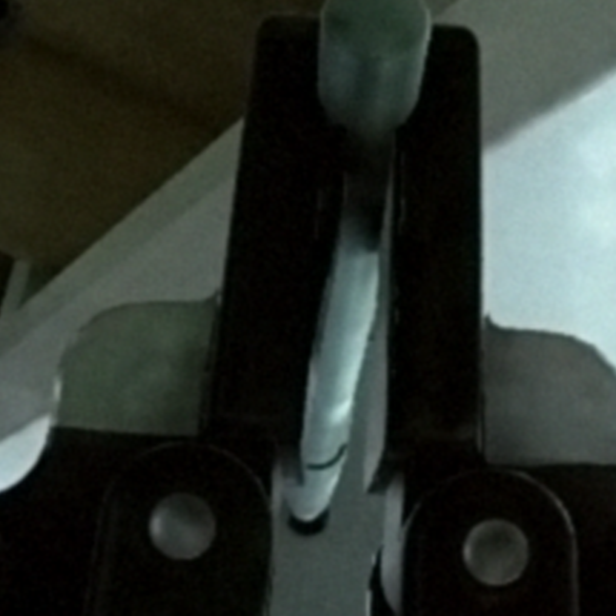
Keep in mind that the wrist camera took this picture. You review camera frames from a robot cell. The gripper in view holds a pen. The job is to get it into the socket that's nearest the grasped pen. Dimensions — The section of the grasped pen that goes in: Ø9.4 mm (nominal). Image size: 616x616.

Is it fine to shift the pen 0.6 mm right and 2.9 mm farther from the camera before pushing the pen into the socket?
Not yet. Swing the pen's rear end 4.2° farther from the camera, pivoting on its leading end. Then make that move, and push it straight in.
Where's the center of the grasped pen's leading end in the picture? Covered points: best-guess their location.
(305, 506)
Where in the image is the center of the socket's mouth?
(307, 514)
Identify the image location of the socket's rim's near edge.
(303, 536)
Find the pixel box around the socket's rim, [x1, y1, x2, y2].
[284, 493, 329, 536]
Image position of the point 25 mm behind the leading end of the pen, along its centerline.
(310, 478)
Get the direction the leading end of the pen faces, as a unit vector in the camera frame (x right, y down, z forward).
[0.00, 0.53, 0.85]
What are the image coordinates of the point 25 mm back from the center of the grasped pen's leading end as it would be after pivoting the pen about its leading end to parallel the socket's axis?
(311, 469)
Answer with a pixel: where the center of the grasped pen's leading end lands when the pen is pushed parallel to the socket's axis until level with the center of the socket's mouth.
(302, 526)
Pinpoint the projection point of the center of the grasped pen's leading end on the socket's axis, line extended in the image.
(310, 494)
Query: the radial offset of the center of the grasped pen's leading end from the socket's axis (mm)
2.9
